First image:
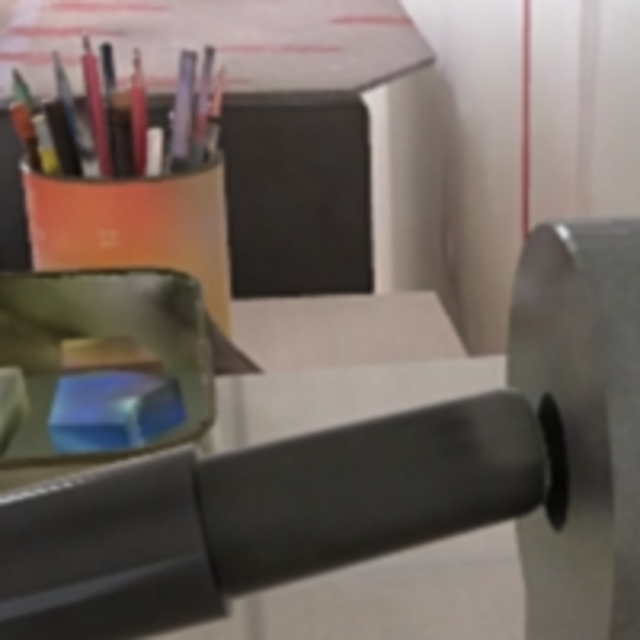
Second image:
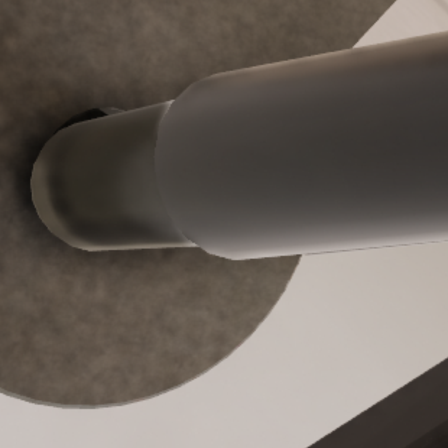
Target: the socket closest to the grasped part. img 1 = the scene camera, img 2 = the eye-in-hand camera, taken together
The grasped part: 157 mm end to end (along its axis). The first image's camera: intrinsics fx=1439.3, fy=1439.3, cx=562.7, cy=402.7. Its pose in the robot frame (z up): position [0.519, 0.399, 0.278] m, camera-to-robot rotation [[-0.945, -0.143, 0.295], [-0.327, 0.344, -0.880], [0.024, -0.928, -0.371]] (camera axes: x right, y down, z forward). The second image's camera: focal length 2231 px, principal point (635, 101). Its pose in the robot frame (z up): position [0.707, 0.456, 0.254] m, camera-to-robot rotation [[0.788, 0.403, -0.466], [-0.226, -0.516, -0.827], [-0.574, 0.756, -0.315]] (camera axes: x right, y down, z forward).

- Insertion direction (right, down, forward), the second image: [-0.55, -0.07, 0.84]
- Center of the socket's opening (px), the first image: (551, 462)

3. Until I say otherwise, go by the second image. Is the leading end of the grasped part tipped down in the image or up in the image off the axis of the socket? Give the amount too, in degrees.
Down, 10°
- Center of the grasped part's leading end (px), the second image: (79, 189)
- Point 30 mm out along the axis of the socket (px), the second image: (221, 207)
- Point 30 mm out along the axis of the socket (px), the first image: (242, 485)
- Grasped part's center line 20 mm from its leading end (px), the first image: (339, 496)
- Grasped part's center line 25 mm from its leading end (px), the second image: (199, 172)
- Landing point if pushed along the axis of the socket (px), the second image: (74, 187)
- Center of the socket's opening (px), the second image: (107, 177)

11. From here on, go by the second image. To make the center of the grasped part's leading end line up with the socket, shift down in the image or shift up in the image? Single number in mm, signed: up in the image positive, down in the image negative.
1.9

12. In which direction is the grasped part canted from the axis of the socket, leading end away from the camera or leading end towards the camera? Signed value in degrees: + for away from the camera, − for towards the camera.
-4

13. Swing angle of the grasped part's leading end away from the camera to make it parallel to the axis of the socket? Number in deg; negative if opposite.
4
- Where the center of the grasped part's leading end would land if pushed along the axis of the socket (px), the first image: (557, 442)

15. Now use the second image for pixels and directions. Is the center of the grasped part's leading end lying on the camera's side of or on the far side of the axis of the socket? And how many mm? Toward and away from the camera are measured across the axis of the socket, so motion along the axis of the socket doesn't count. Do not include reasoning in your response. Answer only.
Camera's side, 3.0 mm

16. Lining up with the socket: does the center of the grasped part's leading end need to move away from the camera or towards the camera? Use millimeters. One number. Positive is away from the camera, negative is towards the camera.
3.0
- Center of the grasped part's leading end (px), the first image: (541, 443)

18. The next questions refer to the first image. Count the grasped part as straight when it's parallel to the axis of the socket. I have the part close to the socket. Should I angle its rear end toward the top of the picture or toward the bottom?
Top
